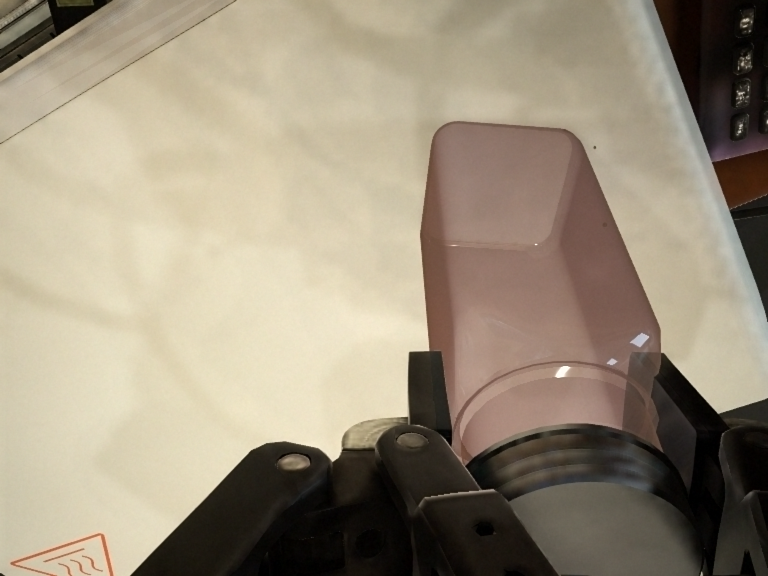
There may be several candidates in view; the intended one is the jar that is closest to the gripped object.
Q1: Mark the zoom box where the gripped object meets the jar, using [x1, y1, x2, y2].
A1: [328, 136, 768, 576]
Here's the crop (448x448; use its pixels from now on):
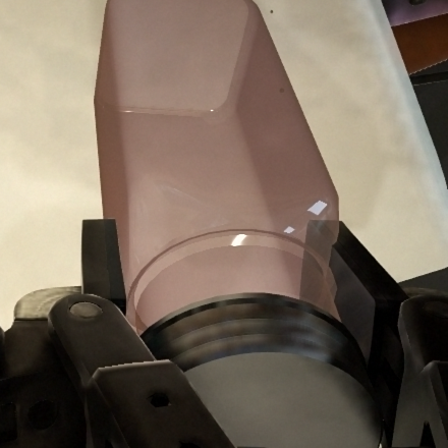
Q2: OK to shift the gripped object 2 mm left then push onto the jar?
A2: Not yet. That move goes the wrong way. Swing the gripped object's rear end 2.2° left and 8.0° away from the camera, pivoting on its leading end. Move the gripped object 2 mm right. Then push it straight on.
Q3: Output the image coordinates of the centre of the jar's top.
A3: (243, 359)
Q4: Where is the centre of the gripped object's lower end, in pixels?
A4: (237, 388)
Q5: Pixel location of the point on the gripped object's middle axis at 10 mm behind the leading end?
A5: (248, 433)
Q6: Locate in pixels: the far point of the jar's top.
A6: (253, 417)
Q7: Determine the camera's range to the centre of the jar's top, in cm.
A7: 15.3 cm
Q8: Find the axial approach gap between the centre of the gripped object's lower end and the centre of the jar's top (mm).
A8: 6
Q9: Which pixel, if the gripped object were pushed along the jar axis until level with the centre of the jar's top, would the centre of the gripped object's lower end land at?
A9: (233, 362)
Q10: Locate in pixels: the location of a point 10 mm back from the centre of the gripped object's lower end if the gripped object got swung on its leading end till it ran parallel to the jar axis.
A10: (246, 439)
